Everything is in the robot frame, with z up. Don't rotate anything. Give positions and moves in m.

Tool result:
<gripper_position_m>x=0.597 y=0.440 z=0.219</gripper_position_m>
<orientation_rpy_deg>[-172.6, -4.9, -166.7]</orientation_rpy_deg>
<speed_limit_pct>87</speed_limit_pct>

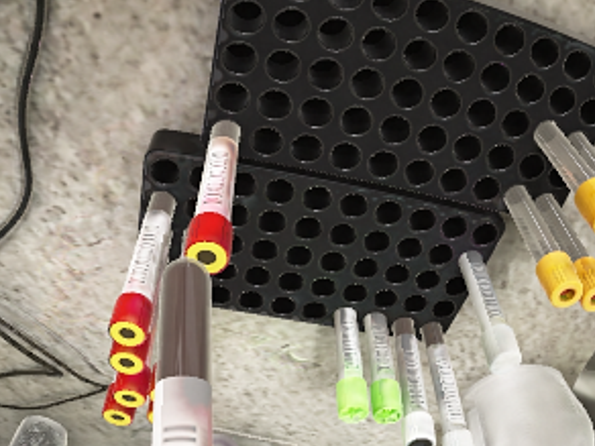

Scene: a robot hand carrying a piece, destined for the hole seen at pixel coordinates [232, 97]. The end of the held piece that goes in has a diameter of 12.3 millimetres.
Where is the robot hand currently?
x=0.597 y=0.440 z=0.219
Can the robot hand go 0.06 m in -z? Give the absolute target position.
x=0.597 y=0.440 z=0.159
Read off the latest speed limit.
87%
